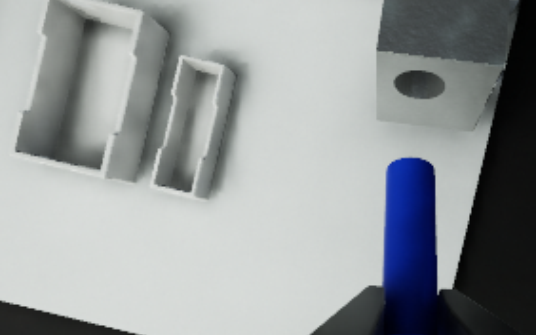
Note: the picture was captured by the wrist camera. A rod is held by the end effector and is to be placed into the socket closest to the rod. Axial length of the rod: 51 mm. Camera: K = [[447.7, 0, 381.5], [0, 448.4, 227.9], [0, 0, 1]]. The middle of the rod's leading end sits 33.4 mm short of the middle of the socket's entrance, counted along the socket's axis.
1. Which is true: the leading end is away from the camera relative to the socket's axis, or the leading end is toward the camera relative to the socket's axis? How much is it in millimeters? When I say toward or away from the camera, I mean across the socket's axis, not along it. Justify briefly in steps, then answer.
Leading end at (410, 169), socket at (419, 85)
Gap along the axis ≈ 33.4 mm
Pushed straight in, it lands at (422, 68)
Its miss has a component of 17.2 px toward the camera
Scale that way ≈ 1.75 px/mm
Offset = 17.2 / 1.75 = 9.8 mm
Answer: 9.8 mm toward
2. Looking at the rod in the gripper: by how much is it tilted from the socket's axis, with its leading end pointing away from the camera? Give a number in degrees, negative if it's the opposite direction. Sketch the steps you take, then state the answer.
If it were straight, the rod would be seen about 69° from end-on
It's seen about 56° from end-on
Its back end leans 69 - 56 = 13° toward the camera, so its leading end points away from the camera
Answer: 13
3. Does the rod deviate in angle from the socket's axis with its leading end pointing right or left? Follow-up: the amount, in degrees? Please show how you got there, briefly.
Leading end at (410, 169)
30 mm back along its center line: (409, 265)
If it were straight, that would be at (398, 271)
The difference has a component of 10.3 px right
At about 3.71 px/mm, that's 10.3 / 3.71 = 2.8 mm
Its back end leans asin(2.8 / 30) = 5° that way, so its leading end points left
Answer: 5 deg left
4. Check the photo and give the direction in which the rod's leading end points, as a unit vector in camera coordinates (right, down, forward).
[0.03, -0.89, 0.45]
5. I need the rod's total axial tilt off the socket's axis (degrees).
14
